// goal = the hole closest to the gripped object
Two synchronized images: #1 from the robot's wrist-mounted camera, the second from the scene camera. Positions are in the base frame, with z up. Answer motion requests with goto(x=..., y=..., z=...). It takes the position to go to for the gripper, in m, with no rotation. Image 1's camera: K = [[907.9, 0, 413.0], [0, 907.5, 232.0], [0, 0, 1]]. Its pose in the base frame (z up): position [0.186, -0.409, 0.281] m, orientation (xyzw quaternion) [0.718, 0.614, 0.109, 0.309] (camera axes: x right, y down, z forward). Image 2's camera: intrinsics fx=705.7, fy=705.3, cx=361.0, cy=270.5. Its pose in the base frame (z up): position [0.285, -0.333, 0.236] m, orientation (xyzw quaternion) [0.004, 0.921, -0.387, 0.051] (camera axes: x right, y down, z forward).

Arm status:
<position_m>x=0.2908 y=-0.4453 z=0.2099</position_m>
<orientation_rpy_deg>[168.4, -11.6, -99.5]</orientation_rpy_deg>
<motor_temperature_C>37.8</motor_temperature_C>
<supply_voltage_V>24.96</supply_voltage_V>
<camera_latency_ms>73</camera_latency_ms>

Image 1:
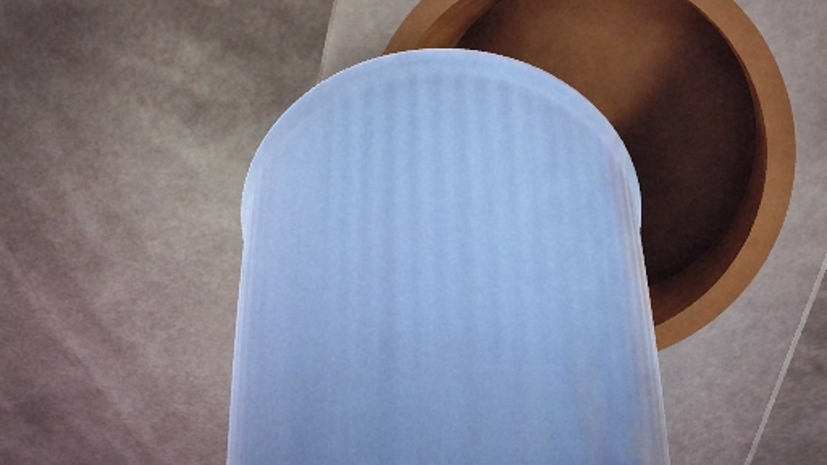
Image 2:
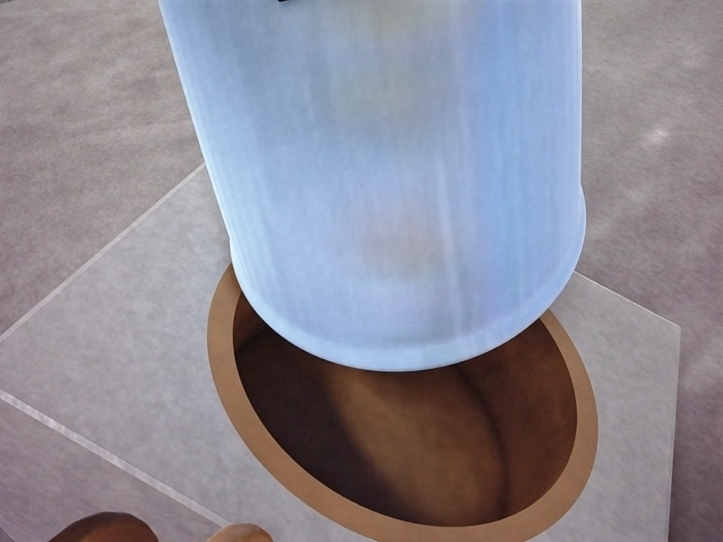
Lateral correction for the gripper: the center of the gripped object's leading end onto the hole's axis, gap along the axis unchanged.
goto(x=0.2816, y=-0.4214, z=0.2059)
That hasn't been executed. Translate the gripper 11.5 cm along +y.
goto(x=0.2908, y=-0.3303, z=0.2099)
